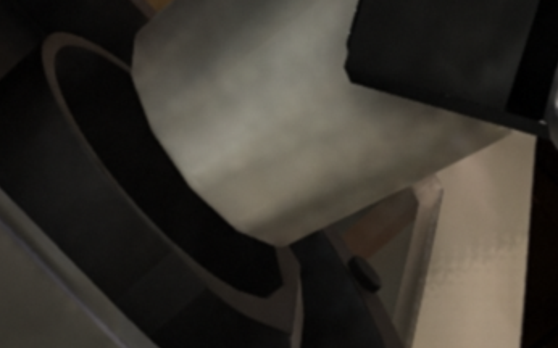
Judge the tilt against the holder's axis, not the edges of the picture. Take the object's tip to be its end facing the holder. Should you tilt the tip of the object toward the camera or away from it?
toward
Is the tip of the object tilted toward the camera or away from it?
away
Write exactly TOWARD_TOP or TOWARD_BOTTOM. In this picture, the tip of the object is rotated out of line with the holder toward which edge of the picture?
TOWARD_TOP
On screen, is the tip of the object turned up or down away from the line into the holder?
up
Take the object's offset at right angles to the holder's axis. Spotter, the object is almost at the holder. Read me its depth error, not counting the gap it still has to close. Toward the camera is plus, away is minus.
-3 mm
